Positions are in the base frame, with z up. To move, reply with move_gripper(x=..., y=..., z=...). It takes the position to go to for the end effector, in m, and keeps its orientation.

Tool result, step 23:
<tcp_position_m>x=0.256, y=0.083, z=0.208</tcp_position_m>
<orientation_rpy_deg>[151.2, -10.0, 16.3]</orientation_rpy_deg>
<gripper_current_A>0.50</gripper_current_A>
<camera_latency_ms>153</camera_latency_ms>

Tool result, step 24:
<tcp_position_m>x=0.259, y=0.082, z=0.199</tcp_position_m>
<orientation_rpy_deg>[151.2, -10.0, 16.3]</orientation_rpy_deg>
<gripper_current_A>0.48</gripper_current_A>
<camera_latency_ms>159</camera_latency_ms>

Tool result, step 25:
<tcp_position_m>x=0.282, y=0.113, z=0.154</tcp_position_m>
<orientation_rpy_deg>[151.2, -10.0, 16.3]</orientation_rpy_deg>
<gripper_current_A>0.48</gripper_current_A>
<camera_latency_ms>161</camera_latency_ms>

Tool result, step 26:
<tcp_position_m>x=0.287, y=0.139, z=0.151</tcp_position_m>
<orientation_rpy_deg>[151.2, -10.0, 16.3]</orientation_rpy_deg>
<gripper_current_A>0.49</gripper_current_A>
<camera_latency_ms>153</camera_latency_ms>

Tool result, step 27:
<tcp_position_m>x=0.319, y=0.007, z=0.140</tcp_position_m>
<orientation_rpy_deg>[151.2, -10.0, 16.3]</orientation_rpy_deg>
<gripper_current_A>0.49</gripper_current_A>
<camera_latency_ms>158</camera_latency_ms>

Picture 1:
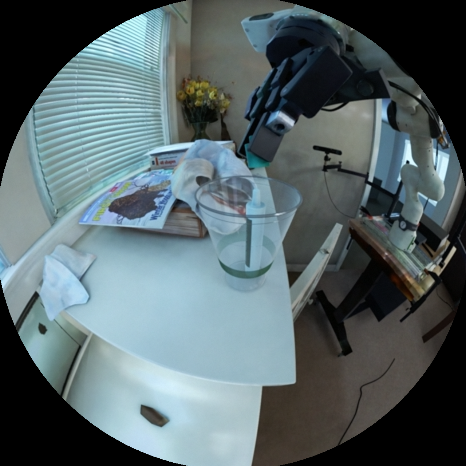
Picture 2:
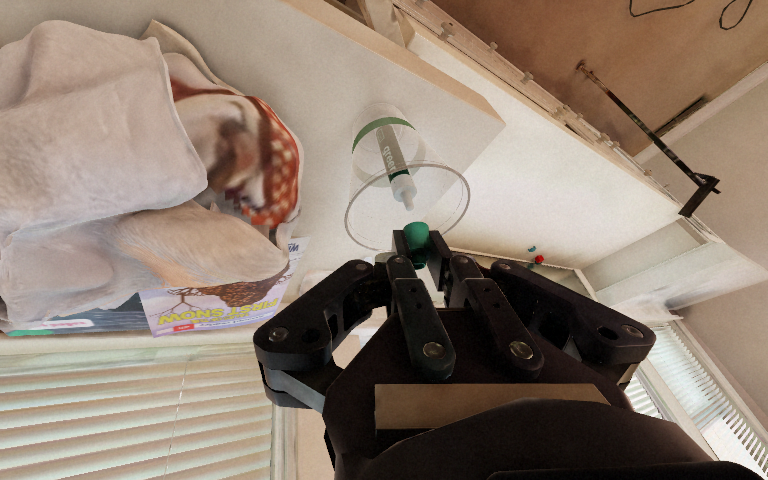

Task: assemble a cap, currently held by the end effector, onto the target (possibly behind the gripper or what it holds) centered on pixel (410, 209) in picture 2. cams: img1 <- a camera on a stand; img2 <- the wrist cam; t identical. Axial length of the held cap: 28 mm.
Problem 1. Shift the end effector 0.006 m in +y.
move_gripper(x=0.319, y=0.013, z=0.140)

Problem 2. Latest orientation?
[151.2, -10.0, 16.3]
